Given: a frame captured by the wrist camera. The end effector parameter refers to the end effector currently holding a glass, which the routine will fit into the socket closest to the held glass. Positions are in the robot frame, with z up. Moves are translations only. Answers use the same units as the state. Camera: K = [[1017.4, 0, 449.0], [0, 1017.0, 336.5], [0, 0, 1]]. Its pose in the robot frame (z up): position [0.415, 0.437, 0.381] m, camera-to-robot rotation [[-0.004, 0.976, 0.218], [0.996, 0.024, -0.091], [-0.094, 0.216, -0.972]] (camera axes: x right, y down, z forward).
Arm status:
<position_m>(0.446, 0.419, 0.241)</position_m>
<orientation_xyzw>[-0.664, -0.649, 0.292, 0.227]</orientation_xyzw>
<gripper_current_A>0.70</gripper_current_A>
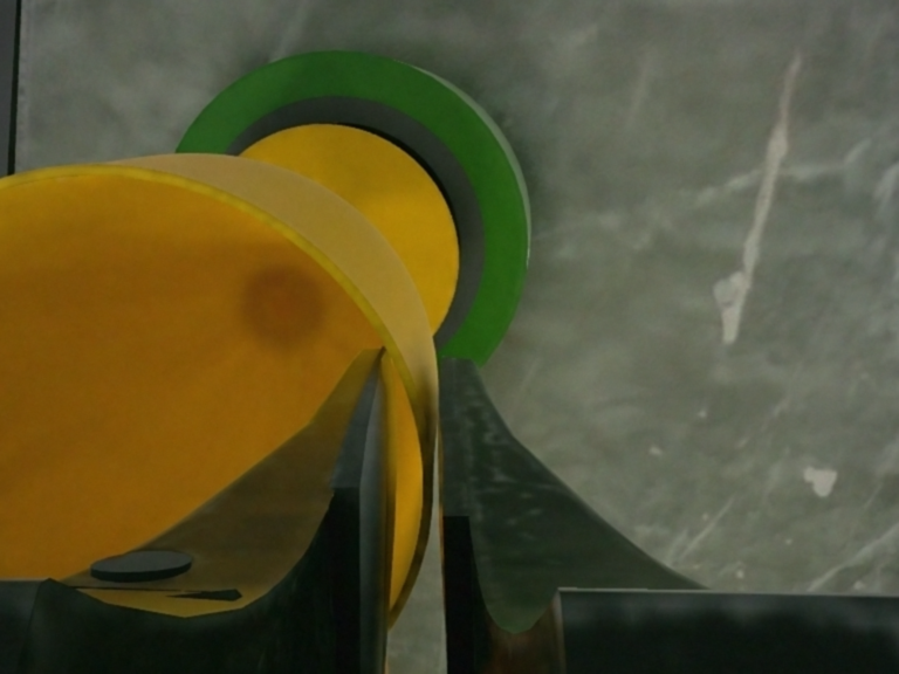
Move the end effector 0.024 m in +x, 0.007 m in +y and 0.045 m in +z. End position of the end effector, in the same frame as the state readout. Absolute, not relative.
(0.470, 0.426, 0.286)
